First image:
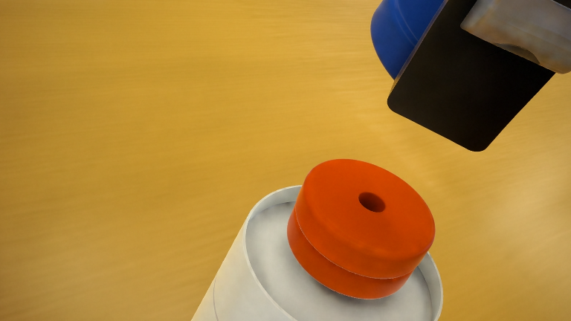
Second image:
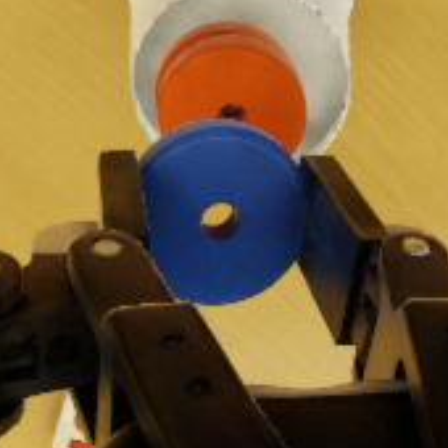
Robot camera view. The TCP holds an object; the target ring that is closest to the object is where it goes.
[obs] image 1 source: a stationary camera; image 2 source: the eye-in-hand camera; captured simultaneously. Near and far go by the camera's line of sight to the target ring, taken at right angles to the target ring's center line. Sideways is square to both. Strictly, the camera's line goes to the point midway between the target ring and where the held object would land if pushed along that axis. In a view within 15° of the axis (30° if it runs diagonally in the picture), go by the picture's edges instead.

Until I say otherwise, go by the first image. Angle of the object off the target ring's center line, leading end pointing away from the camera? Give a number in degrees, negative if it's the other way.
9

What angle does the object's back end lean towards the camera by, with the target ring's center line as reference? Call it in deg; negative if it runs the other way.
9

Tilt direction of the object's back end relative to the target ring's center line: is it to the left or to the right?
right

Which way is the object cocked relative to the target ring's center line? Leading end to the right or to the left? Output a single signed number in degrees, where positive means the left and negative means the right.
13

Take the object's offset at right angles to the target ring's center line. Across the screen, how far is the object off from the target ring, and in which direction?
1.8 mm to the left

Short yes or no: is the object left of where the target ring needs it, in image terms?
Yes

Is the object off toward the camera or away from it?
away
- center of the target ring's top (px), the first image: [372, 201]
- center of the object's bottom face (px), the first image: [438, 64]
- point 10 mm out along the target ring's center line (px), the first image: [387, 173]
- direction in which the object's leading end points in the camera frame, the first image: [-0.42, 0.55, 0.72]
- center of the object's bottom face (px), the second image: [212, 205]
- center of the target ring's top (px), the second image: [232, 118]
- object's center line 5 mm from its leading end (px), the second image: [216, 213]
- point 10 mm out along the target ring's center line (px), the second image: [231, 136]
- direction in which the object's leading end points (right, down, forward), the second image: [0.01, -0.31, 0.95]
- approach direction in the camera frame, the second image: [0.20, -0.49, 0.85]
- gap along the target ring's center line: 40.3 mm
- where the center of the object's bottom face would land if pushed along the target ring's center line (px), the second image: [218, 122]
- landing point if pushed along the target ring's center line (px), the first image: [369, 192]
